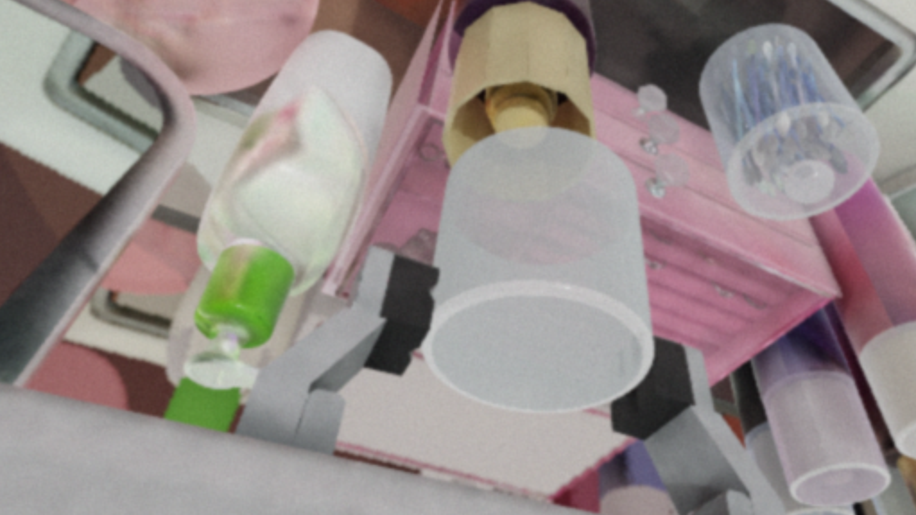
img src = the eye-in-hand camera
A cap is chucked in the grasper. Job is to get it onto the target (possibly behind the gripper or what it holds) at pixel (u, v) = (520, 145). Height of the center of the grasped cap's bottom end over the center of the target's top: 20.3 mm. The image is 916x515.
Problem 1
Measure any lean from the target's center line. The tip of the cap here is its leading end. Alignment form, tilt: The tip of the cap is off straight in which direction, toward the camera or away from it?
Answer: The tip is off straight by 3° toward the camera.
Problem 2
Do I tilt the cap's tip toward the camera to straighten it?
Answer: No.
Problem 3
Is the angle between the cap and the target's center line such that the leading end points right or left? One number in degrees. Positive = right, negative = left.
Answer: 2
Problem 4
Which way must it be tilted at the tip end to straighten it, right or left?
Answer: left
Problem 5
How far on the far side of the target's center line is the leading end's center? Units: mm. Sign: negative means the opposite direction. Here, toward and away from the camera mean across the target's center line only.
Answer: 3.0
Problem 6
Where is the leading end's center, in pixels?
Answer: (540, 202)
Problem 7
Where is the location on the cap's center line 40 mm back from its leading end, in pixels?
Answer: (534, 334)
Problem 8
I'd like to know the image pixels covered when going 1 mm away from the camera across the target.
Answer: 2.9
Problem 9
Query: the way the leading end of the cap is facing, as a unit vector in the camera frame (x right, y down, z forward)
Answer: [0.05, -0.72, 0.69]
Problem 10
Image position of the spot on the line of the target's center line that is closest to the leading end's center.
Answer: (519, 193)
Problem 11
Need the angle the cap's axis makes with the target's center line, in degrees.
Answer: 3°
